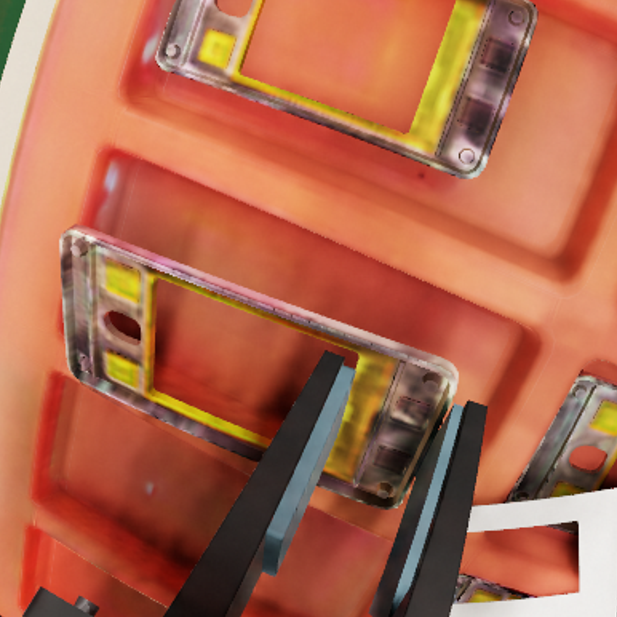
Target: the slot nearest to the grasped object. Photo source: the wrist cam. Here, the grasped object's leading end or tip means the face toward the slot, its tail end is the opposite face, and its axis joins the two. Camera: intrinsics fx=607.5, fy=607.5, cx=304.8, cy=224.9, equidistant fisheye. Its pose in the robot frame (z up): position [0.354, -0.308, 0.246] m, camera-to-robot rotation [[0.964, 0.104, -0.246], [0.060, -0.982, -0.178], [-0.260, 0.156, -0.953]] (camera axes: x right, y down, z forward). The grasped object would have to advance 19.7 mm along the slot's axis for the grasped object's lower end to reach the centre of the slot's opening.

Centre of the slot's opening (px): (273,343)
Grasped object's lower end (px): (236,368)
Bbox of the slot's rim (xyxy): [58, 140, 554, 528]
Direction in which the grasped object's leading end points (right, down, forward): [0.33, -0.41, 0.85]
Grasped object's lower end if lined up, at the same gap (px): (247,371)
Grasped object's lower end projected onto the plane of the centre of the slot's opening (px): (263,341)
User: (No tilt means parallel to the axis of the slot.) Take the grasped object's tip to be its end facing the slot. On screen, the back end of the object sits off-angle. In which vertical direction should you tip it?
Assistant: Up
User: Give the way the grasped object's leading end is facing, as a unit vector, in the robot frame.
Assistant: [0.07, 0.27, -0.96]
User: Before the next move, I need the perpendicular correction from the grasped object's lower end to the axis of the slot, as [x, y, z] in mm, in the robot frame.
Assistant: [2.8, 0.0, 0.0]
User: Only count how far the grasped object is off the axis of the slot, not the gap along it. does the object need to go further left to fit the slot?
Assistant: no
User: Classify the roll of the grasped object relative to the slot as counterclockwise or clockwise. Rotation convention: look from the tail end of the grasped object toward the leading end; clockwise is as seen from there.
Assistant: Counterclockwise
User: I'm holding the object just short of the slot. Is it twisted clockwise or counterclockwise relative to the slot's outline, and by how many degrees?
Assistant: Counterclockwise, 5.3 degrees.
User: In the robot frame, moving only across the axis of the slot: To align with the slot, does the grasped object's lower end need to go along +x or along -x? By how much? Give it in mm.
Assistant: +x, 2.8 mm
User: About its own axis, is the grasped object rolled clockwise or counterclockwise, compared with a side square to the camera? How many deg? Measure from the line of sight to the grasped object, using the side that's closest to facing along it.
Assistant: Counterclockwise, 19.1 degrees
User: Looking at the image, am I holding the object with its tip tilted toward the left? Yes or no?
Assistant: No
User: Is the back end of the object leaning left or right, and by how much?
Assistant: Left, 4.8°
